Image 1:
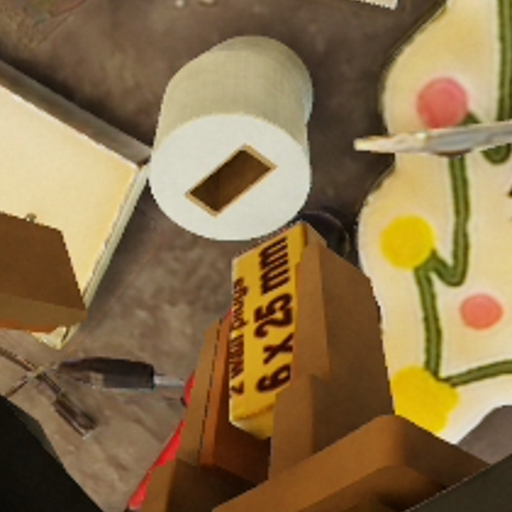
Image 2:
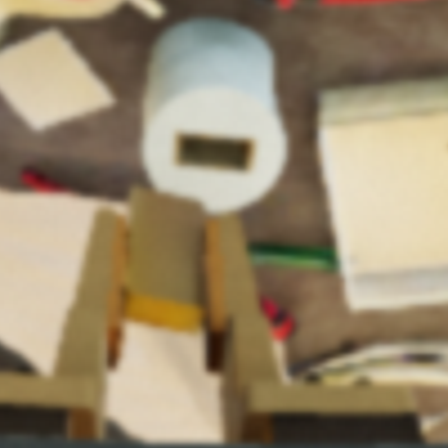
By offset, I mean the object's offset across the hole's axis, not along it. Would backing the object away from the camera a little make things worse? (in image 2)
No

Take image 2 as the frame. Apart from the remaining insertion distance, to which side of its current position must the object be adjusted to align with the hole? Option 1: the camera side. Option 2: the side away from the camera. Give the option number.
2

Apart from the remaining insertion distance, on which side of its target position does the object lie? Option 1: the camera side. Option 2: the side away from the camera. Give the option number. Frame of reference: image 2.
1

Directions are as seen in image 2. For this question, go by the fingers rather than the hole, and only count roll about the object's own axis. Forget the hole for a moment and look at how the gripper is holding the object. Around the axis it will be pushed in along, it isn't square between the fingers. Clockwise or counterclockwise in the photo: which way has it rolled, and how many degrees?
clockwise, 12 degrees

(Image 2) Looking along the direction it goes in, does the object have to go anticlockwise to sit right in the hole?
Yes

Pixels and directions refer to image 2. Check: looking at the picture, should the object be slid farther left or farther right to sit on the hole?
Farther right
